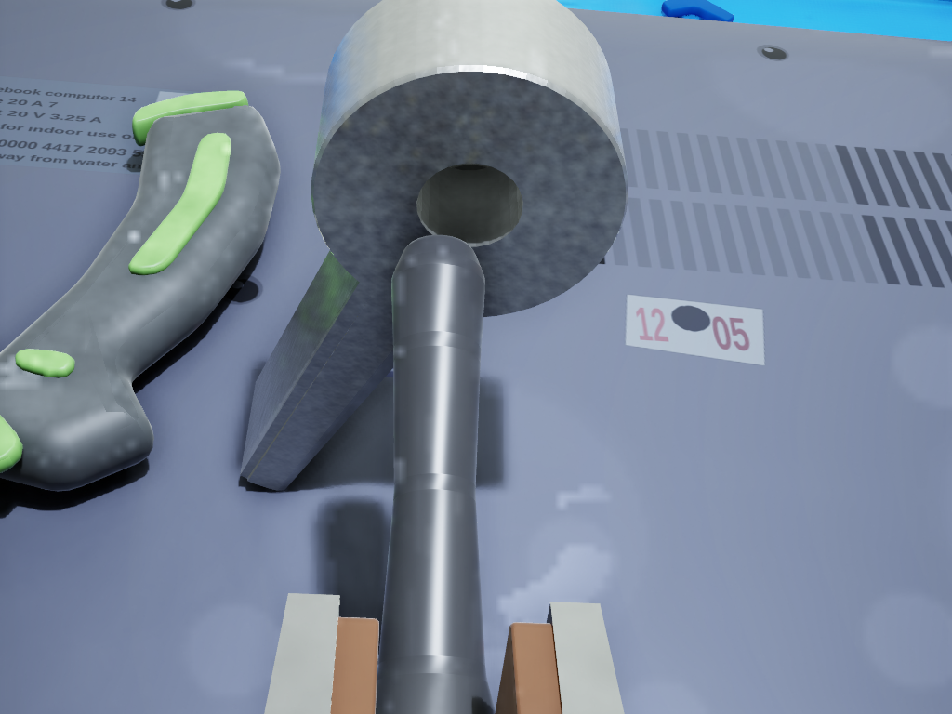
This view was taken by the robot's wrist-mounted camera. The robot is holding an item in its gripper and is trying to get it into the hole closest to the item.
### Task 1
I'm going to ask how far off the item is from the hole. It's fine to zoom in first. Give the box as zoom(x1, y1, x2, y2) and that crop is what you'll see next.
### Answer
zoom(170, 0, 730, 560)
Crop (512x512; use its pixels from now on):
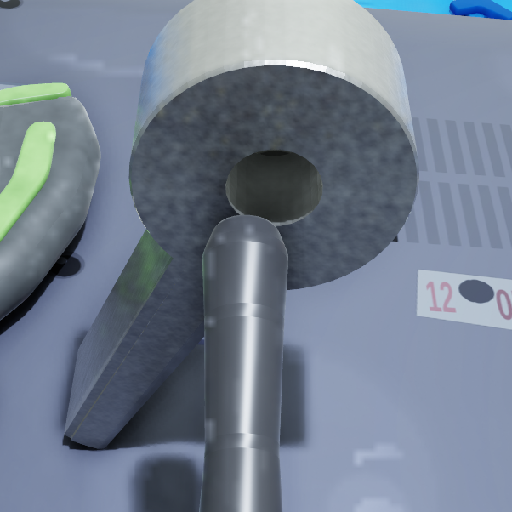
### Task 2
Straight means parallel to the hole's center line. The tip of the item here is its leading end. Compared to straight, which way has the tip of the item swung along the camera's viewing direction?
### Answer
Toward the camera
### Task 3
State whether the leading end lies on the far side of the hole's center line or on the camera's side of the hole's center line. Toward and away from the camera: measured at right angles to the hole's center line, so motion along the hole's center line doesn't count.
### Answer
far side
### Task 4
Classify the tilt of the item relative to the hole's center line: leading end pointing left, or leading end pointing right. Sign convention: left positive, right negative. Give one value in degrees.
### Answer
0
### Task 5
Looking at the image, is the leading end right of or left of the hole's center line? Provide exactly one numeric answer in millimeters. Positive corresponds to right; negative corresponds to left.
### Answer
-3.1
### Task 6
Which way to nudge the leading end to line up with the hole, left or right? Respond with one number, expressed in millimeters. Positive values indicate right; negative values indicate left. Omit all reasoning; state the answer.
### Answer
3.1
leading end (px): (246, 223)
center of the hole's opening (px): (274, 189)
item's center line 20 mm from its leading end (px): (242, 391)
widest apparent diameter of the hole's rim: 97 px
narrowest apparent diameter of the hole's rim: 76 px
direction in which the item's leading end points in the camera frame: [0.00, -0.90, 0.44]
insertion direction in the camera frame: [-0.01, -0.72, 0.69]
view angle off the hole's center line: 39 deg
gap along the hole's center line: 2.5 mm
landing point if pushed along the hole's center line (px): (246, 209)
